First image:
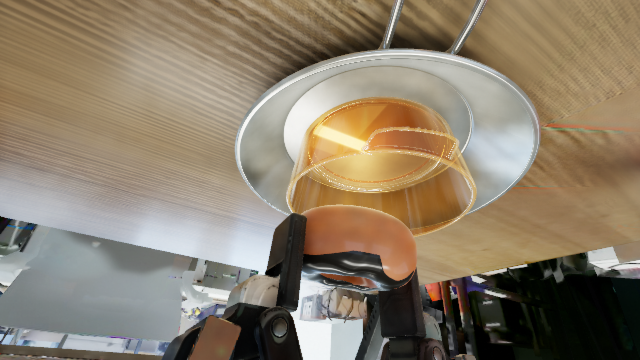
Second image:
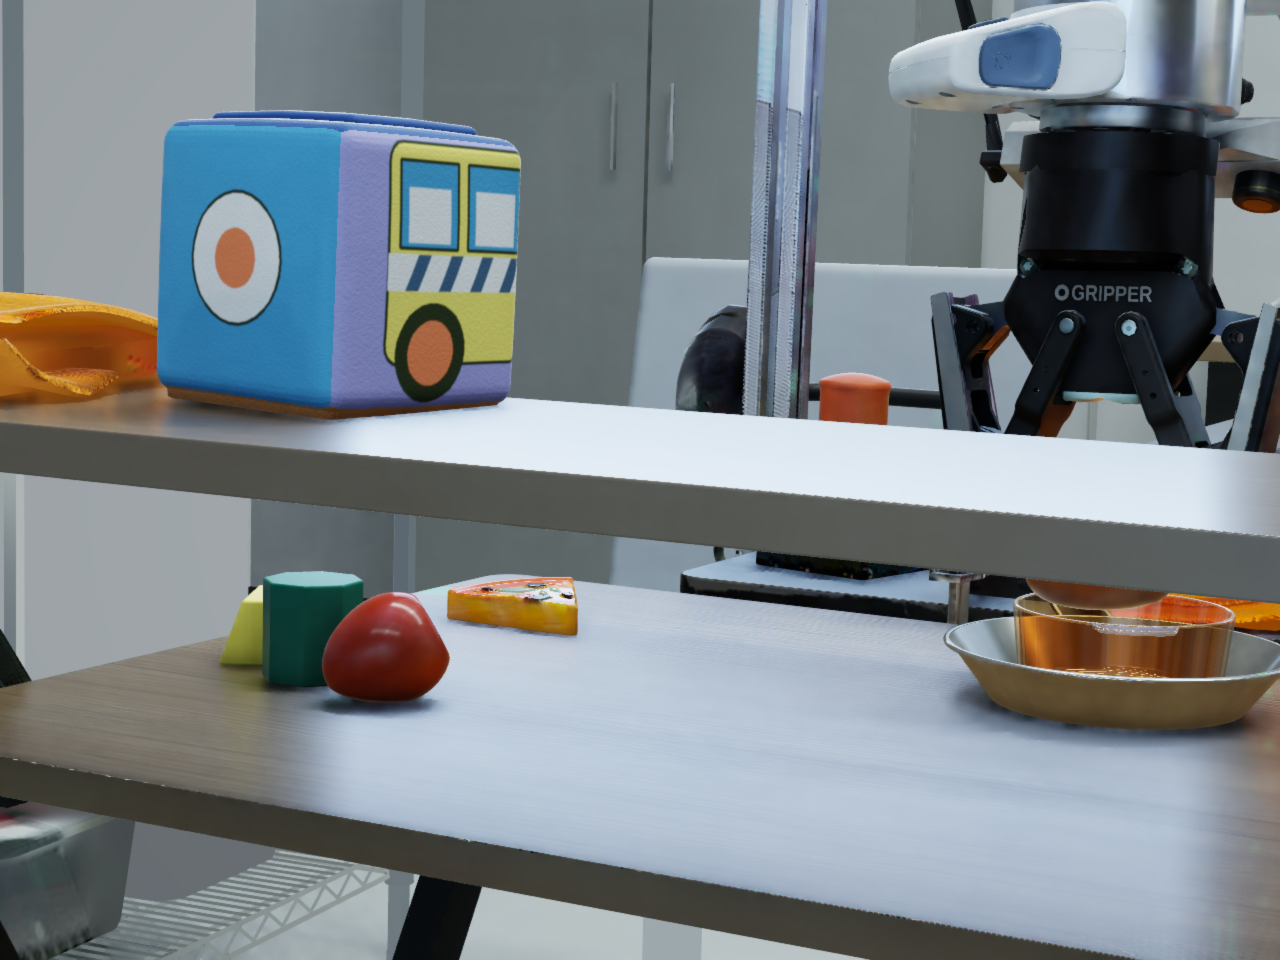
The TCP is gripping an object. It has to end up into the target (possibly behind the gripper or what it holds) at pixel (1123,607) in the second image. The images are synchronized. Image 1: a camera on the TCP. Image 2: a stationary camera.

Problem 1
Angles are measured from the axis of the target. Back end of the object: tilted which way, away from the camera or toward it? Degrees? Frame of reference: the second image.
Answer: Toward the camera, 7°

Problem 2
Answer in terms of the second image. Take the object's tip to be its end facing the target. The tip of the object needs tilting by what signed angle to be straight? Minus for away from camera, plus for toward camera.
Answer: +7°

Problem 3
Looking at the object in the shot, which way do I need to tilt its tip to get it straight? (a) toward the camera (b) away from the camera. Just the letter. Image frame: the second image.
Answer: a

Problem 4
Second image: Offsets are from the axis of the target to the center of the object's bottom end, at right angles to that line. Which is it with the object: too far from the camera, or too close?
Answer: Too close to the camera, 8 mm.

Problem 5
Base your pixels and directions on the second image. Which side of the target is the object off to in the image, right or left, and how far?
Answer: Left, 10 mm

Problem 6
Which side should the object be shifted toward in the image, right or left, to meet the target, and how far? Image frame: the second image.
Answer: Right, 10 mm

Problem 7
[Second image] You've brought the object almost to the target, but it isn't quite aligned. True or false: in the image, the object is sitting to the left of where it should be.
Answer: True
